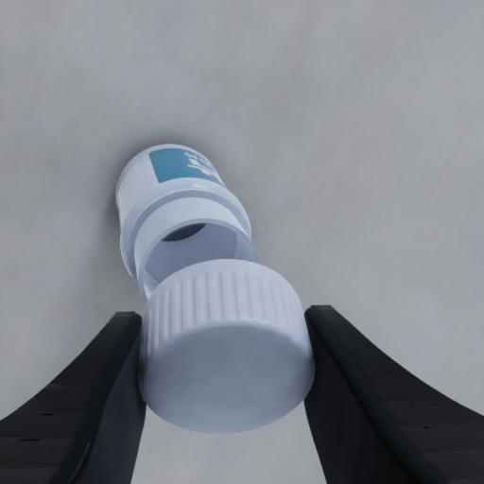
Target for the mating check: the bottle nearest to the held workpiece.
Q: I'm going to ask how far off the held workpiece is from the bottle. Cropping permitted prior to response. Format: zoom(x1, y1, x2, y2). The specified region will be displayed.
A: zoom(50, 194, 340, 484)
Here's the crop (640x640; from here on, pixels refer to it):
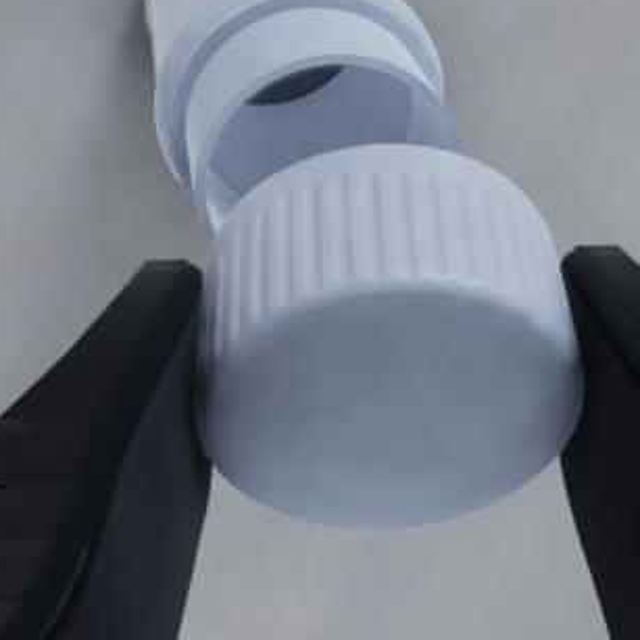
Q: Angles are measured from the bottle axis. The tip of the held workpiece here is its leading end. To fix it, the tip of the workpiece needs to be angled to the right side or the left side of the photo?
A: It needs to be angled to the left side.
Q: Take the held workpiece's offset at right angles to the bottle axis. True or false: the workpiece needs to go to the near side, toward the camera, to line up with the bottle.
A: True
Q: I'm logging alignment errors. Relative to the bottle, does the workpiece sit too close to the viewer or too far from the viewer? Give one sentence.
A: It sits too far from the viewer.
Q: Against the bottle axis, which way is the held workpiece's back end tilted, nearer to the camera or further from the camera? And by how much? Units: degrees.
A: Further, 11°
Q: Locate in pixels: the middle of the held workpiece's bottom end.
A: (380, 278)
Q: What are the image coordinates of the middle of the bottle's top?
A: (332, 182)
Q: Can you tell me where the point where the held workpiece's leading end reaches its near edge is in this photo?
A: (322, 150)
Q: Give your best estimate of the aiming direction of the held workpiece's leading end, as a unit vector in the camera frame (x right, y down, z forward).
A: [-0.09, -0.60, 0.80]
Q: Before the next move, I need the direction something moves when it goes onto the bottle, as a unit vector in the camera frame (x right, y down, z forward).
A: [-0.23, -0.38, 0.90]
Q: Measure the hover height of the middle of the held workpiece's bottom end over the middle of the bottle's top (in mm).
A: 16.8 mm
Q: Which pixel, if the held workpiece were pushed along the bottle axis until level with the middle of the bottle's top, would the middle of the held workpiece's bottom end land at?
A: (350, 204)
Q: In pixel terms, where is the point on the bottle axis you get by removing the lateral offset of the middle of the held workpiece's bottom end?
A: (360, 254)
